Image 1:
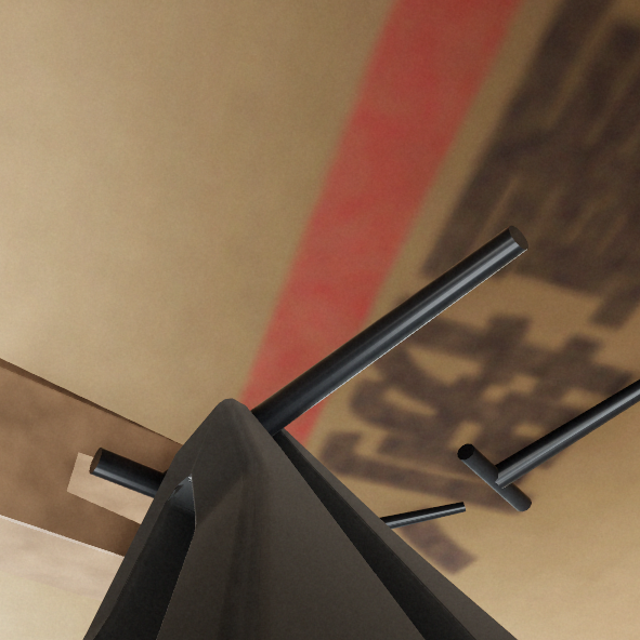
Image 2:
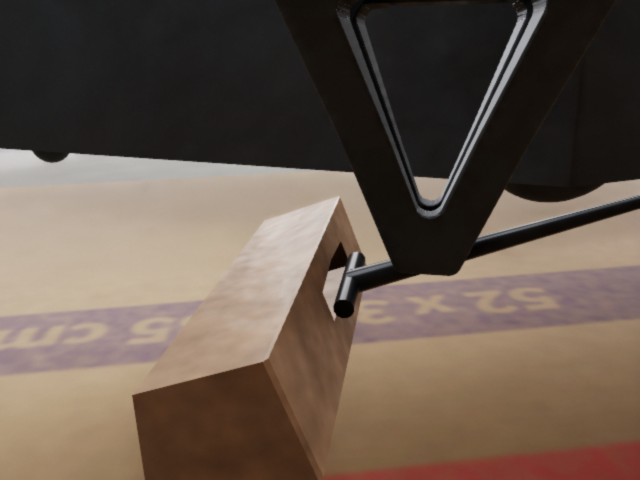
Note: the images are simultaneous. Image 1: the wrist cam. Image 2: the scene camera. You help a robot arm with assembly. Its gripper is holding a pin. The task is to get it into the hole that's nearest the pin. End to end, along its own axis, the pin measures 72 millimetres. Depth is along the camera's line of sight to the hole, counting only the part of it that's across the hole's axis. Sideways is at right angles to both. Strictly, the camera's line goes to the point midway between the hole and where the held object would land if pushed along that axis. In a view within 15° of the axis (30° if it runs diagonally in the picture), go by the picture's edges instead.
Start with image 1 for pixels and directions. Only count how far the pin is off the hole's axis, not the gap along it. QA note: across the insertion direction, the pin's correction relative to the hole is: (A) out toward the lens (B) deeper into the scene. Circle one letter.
A
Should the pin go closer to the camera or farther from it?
Closer
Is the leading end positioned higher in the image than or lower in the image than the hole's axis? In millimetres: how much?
1 mm higher
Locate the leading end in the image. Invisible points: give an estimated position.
(163, 494)
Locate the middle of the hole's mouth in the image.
(156, 503)
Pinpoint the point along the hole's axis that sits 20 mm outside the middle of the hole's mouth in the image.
(215, 461)
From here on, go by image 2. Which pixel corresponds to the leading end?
(341, 284)
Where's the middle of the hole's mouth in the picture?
(337, 277)
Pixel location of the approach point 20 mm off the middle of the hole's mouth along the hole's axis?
(415, 254)
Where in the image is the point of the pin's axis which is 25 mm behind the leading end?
(440, 257)
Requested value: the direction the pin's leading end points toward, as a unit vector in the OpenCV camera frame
[-0.92, 0.28, 0.27]
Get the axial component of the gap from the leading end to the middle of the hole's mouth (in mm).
0
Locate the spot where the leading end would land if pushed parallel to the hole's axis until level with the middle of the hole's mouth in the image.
(340, 285)
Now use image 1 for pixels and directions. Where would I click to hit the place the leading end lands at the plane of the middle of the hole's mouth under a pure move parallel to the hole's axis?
(162, 495)
